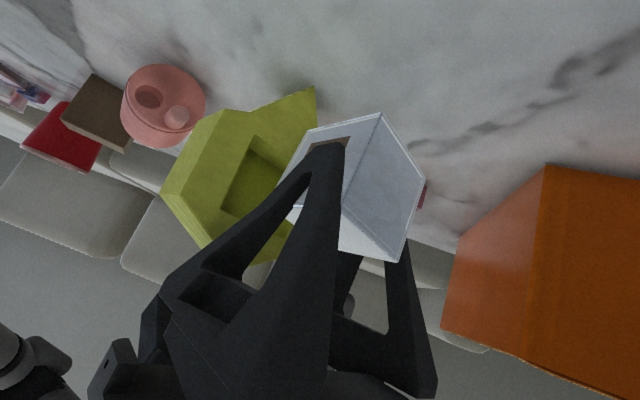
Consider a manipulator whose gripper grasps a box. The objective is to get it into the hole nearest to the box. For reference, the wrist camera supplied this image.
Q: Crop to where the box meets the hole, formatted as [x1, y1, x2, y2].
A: [180, 50, 470, 340]
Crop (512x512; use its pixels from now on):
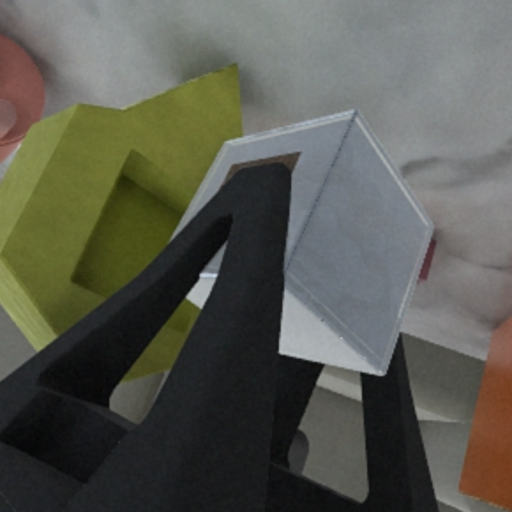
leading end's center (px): (240, 248)
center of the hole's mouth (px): (159, 245)
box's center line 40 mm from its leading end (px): (359, 249)
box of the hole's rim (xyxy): [68, 147, 229, 334]
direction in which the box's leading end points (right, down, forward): [-0.68, -0.03, 0.73]
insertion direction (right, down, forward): [-0.69, -0.04, 0.72]
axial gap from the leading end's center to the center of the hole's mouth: 31 mm
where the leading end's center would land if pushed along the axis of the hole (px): (177, 246)

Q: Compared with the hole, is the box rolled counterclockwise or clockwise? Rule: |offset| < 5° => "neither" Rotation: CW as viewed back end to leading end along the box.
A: clockwise

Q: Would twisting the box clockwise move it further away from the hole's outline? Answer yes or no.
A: Yes

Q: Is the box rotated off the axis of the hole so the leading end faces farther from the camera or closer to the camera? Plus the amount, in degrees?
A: farther, 1°

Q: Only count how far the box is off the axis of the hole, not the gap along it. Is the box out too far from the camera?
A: Yes
